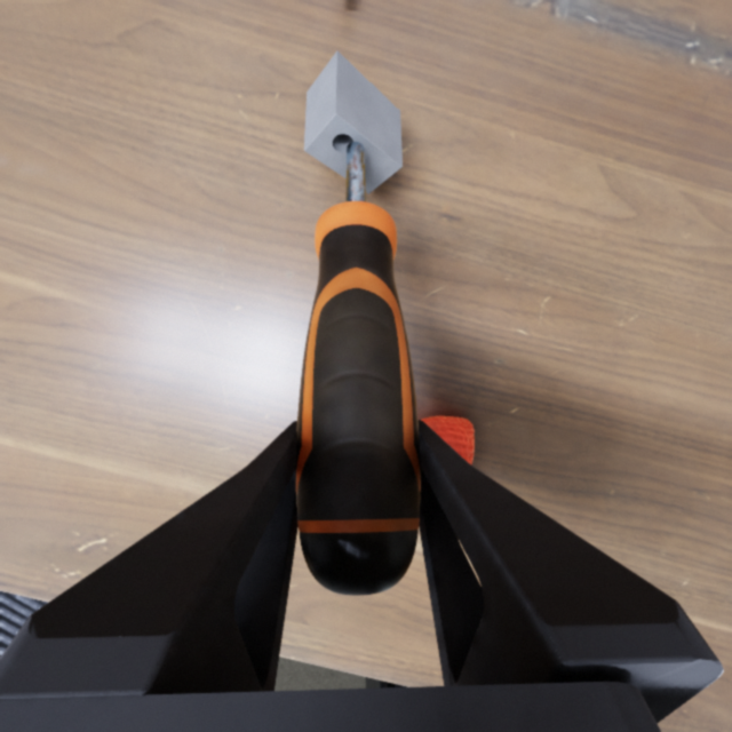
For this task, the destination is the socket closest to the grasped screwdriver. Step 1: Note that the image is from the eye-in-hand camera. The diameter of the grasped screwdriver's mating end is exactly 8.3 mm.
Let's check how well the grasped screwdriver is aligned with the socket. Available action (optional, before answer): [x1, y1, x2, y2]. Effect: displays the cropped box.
[300, 100, 420, 220]
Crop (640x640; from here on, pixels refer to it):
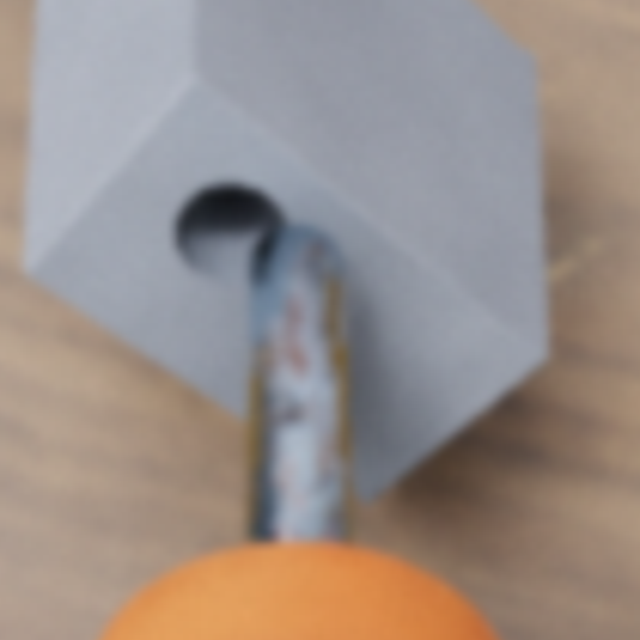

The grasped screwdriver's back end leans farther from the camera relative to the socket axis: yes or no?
no

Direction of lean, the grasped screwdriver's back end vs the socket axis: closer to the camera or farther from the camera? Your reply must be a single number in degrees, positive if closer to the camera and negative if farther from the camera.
8

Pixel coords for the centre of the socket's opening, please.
(232,236)

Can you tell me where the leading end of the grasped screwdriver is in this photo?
(297,270)

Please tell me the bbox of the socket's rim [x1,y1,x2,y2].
[174, 184, 289, 284]

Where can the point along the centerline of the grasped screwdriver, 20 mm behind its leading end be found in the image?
(299,435)

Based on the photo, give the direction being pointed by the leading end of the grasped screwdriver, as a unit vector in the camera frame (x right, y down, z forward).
[-0.02, -0.92, 0.40]

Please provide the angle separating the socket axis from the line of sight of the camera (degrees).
42

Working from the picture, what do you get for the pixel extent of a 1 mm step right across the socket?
11.8

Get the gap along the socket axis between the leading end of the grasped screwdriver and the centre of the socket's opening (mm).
1.8

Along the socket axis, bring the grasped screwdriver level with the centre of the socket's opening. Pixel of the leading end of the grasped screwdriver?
(297,253)
